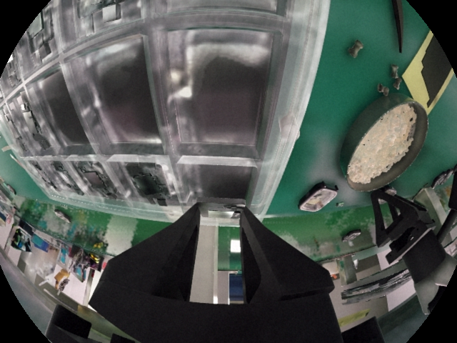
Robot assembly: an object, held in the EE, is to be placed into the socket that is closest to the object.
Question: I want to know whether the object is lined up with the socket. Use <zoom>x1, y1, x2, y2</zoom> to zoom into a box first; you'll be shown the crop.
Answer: <zoom>130, 110, 310, 290</zoom>
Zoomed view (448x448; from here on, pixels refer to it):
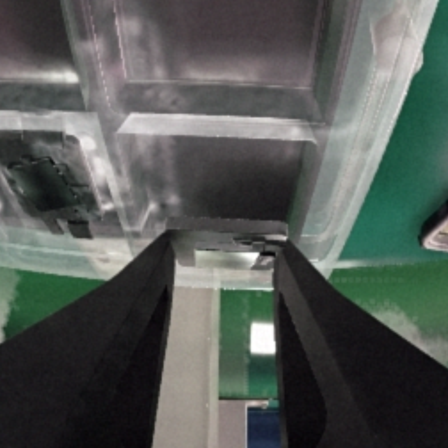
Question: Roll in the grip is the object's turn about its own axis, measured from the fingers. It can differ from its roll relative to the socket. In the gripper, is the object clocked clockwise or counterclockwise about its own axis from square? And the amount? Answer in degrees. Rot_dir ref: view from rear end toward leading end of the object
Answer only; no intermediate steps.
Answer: counterclockwise, 1°
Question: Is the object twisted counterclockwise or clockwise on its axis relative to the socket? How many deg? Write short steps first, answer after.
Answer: Across its leading end, its midline runs from [172, 238] to [279, 244]
Matched to the socket, that would run from [172, 238] to [279, 244]
So it's rolled about 0°
=> 0°
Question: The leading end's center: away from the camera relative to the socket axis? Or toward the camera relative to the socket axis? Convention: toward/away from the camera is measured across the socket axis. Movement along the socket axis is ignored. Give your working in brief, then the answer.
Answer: Leading end at [225, 241], socket at [217, 220]
Gap along the axis ≈ 5.7 mm
Pushed straight in, it lands at [226, 224]
Its miss has a component of 3.7 px away from the camera
Scale that way ≈ 1.99 px/mm
Offset = 3.7 / 1.99 = 1.9 mm
=> away
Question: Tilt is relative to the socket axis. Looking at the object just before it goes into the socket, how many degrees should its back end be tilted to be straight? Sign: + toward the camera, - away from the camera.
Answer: +14°
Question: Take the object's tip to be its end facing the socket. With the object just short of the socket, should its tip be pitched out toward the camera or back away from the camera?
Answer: Back away from the camera
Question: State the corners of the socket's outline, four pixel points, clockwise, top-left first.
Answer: [117, 134], [320, 142], [284, 274], [151, 268]
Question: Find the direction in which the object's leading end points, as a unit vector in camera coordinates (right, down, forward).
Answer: [0.03, -0.88, 0.48]
